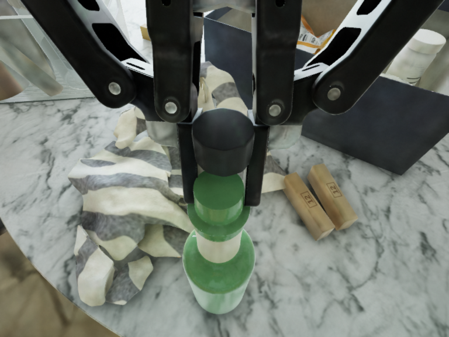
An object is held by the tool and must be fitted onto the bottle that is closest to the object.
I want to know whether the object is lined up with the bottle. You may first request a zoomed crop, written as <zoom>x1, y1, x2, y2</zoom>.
<zoom>130, 100, 290, 260</zoom>
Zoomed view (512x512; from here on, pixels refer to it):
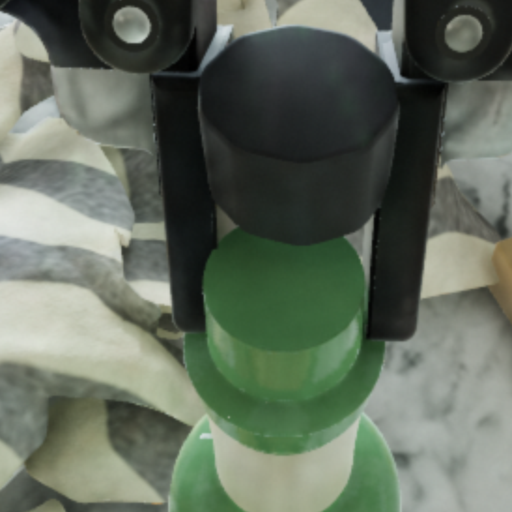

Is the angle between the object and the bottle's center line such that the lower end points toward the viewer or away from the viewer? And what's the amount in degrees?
Toward, 1°

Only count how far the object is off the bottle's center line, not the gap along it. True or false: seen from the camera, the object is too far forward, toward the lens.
False

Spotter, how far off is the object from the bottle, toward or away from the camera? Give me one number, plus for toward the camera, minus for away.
-11.3 mm

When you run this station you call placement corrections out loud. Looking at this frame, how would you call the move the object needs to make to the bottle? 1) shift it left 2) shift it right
1

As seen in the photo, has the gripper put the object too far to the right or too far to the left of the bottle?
It has put it too far to the right.

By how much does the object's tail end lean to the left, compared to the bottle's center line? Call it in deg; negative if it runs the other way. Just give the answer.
0

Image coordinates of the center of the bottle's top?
(284, 278)

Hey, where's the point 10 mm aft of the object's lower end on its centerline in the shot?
(299, 117)

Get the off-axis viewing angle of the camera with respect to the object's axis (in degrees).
41°

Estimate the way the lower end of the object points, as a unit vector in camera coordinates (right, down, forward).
[-0.02, 0.61, 0.79]

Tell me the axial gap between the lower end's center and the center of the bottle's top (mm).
6.3 mm

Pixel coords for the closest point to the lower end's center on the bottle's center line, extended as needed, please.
(284, 249)

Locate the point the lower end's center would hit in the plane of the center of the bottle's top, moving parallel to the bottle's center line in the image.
(297, 205)
